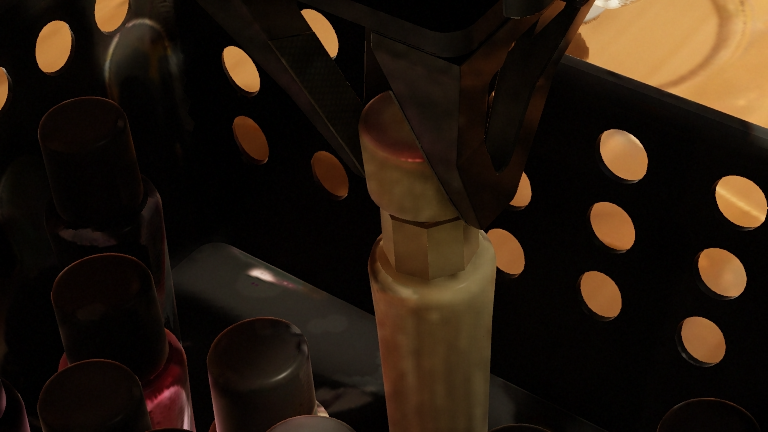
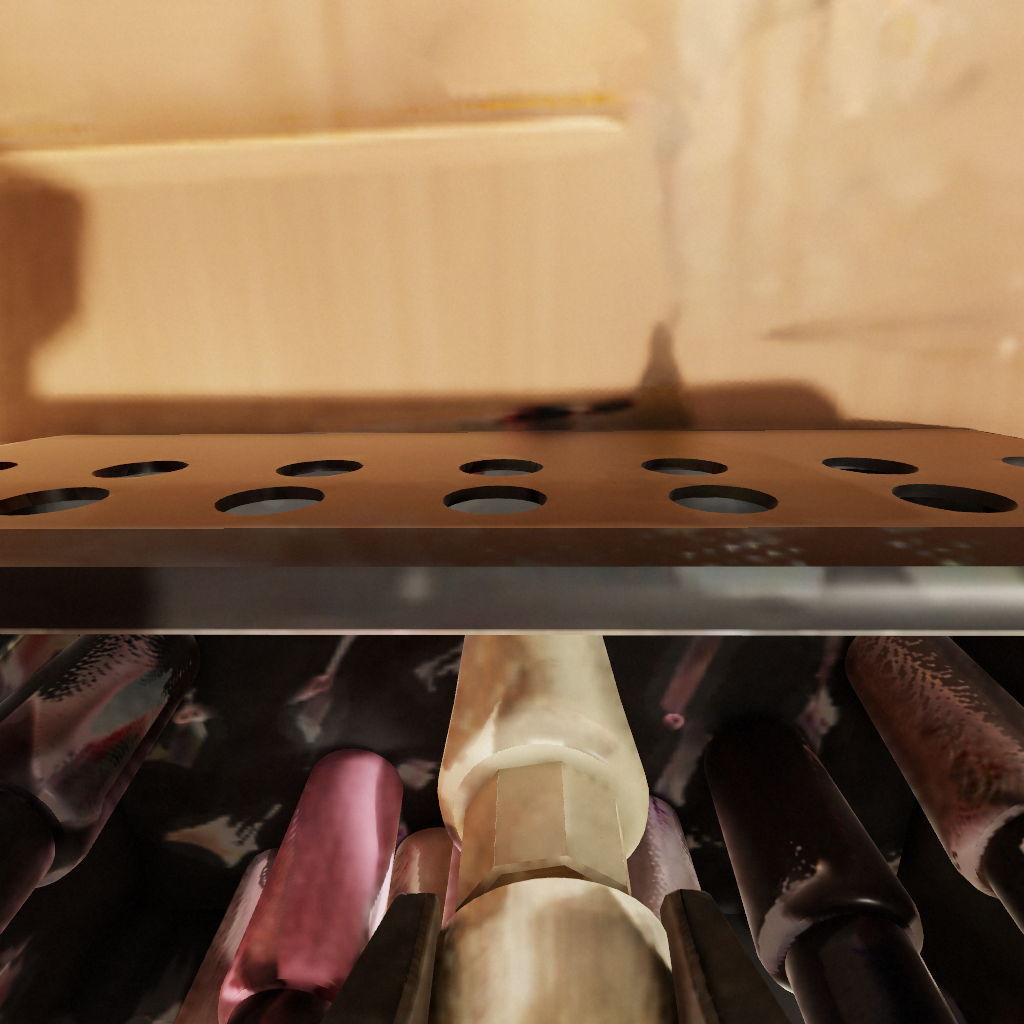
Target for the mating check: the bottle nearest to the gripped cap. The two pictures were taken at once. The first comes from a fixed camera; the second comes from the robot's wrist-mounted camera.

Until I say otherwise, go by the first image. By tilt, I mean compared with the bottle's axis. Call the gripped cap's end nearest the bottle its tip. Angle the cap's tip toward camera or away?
toward
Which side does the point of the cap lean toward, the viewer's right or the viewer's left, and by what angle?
The viewer's right, 2°
